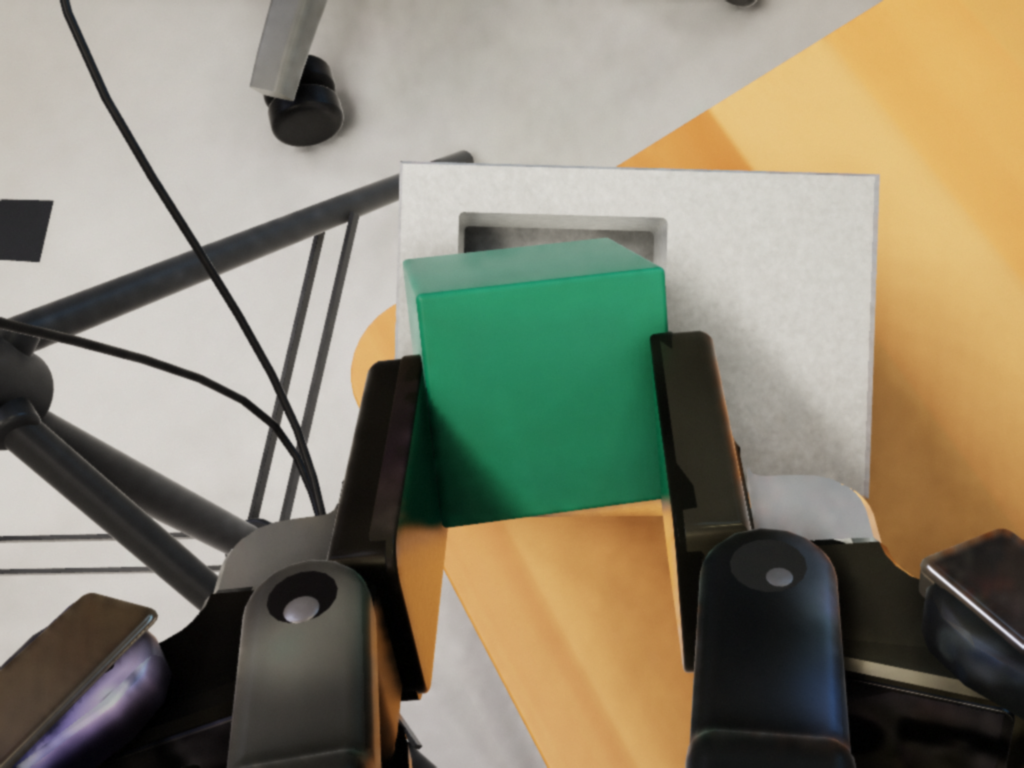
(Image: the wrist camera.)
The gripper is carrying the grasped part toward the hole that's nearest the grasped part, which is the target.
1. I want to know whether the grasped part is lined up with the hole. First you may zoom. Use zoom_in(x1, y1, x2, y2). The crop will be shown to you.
zoom_in(310, 110, 810, 610)
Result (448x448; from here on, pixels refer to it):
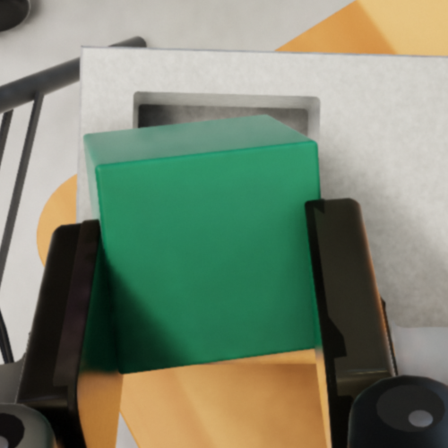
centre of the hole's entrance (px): [224, 185]
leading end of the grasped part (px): [184, 213]
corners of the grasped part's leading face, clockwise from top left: [82, 133], [269, 113], [281, 288], [102, 310]
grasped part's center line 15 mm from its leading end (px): [199, 234]

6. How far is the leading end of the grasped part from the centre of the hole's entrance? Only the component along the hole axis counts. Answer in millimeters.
Hard to tell from nearly end-on: roughly 1 to 19 mm. A side view would settle it.
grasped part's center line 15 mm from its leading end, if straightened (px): [184, 211]
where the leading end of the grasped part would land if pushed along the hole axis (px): [184, 213]

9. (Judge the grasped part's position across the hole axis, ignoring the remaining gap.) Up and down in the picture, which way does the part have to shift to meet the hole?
Up

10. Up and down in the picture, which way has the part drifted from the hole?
Down

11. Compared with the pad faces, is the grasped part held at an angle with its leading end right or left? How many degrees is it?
12° left

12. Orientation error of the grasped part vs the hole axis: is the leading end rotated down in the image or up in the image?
up

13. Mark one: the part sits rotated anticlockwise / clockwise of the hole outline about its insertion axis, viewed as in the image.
anticlockwise

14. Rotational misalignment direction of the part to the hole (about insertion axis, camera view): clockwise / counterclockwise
counterclockwise

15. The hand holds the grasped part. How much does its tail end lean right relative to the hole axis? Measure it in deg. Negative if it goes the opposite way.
8
